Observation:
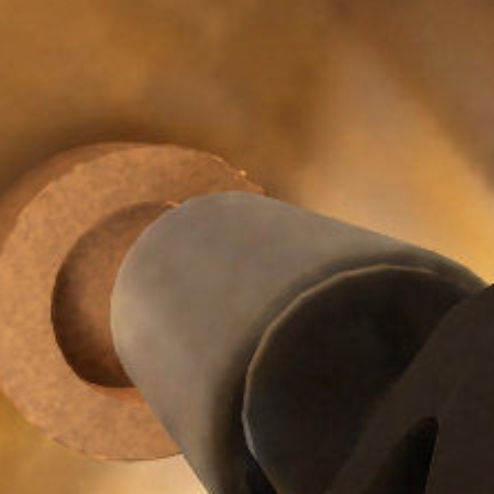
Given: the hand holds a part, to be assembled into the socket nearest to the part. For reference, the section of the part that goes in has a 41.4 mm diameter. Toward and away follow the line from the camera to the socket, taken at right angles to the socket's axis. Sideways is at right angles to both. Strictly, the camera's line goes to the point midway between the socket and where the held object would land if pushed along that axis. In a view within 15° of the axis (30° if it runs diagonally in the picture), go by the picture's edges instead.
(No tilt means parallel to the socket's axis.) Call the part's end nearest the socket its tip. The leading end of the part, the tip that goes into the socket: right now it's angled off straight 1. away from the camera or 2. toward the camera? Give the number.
1
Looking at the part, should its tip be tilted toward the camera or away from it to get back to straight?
toward
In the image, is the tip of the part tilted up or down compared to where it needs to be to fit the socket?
up
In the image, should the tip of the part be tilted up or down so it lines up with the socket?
down
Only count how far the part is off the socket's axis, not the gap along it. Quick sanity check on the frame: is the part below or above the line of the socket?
Above
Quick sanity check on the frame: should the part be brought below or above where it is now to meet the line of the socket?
Below
